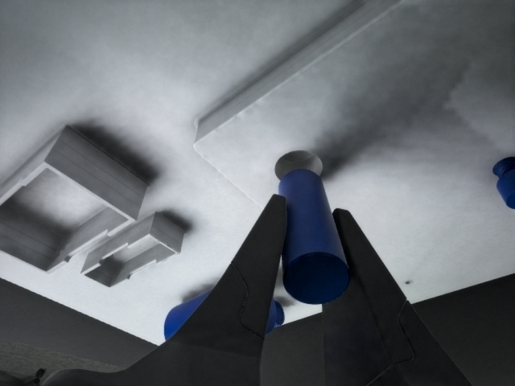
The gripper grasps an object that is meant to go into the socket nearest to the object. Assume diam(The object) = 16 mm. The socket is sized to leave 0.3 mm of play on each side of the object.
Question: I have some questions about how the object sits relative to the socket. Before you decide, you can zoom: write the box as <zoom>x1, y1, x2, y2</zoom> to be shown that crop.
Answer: <zoom>130, 66, 450, 386</zoom>
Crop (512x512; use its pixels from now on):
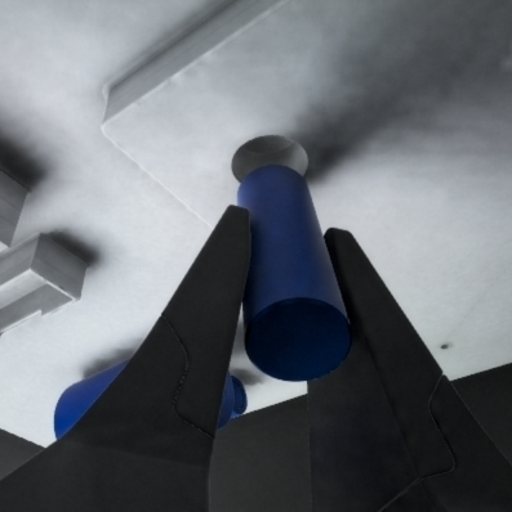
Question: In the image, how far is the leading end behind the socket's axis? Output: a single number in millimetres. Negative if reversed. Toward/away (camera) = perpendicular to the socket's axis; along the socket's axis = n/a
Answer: 4
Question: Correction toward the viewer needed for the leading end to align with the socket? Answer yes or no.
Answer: Yes
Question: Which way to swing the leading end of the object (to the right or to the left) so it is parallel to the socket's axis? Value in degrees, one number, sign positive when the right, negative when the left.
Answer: 2
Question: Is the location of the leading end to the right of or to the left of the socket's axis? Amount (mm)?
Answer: 0 mm
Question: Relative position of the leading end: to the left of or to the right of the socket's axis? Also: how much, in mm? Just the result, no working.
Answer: 0 mm
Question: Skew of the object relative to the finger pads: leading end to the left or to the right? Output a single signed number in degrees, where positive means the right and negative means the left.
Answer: 0
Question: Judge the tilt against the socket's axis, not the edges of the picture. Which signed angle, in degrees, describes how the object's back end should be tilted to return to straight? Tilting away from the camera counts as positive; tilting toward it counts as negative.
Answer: +18°
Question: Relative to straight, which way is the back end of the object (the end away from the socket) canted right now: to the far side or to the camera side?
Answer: Camera side
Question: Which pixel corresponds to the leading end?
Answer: (272, 196)
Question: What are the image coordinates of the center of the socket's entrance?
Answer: (269, 165)
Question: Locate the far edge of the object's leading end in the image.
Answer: (276, 228)
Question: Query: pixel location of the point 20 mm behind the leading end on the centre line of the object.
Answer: (280, 243)
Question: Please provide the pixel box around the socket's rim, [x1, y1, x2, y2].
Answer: [231, 135, 306, 191]
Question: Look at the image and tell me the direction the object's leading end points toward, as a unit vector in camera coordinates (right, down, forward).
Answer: [0.03, -0.45, 0.89]
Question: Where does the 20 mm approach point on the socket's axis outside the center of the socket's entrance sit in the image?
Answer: (275, 231)
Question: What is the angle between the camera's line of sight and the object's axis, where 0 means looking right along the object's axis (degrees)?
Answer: 27
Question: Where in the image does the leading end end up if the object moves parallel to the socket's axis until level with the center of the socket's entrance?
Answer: (271, 177)
